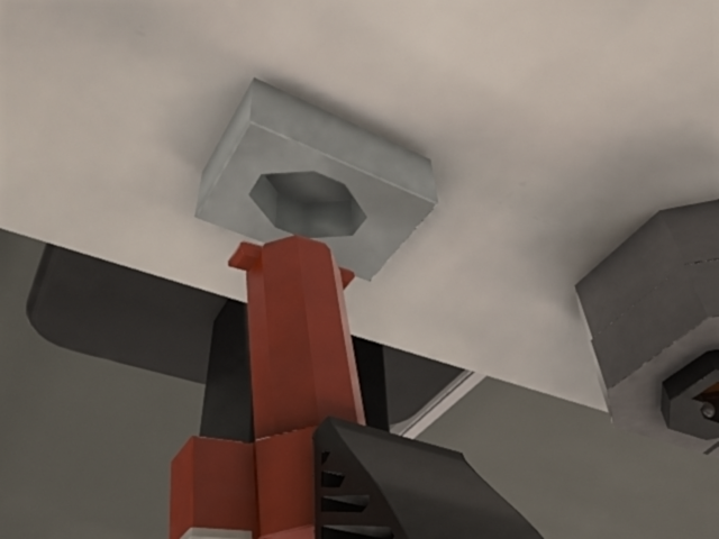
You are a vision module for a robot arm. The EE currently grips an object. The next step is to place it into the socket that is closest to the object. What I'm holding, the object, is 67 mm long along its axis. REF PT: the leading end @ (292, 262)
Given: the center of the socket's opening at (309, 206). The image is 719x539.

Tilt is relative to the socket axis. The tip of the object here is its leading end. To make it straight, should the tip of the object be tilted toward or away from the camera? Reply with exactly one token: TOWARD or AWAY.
AWAY
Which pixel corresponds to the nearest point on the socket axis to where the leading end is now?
(308, 290)
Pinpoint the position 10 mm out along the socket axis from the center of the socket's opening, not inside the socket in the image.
(308, 231)
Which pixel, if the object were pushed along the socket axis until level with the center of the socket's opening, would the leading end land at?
(294, 177)
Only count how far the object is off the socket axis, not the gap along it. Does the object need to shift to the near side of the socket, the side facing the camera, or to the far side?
far
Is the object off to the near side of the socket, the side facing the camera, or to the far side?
near
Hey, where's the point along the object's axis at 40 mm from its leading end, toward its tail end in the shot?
(309, 416)
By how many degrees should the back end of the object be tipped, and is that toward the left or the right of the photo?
6°, toward the left.
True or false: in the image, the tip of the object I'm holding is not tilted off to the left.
False
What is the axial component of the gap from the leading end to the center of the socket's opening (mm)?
30.3 mm
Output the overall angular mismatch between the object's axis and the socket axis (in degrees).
7°
